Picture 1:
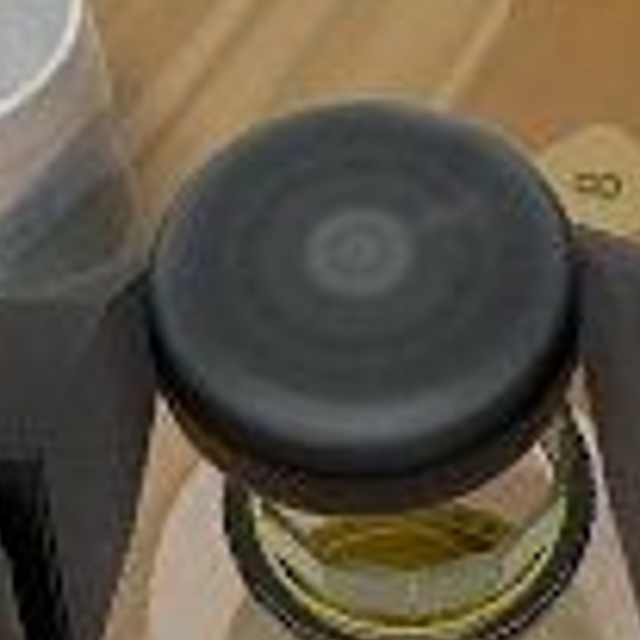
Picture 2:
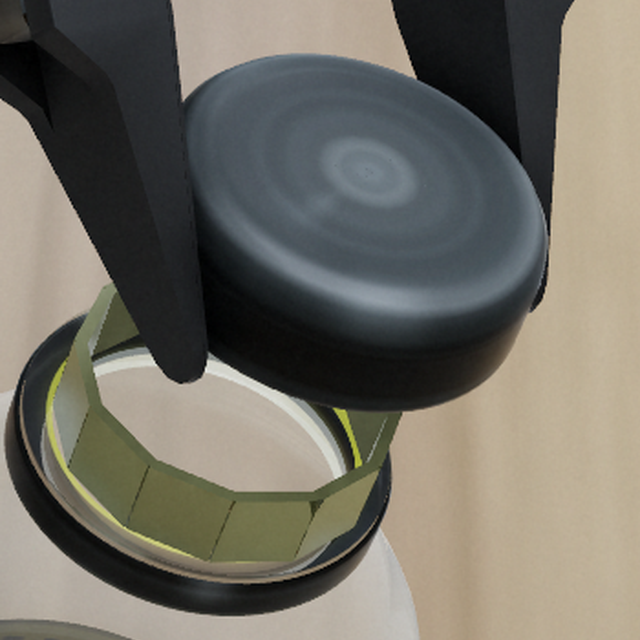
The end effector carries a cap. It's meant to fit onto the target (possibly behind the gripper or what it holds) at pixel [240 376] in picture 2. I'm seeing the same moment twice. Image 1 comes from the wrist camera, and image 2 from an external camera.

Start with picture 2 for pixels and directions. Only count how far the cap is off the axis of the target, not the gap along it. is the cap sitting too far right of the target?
yes

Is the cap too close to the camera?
No.

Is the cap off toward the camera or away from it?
away
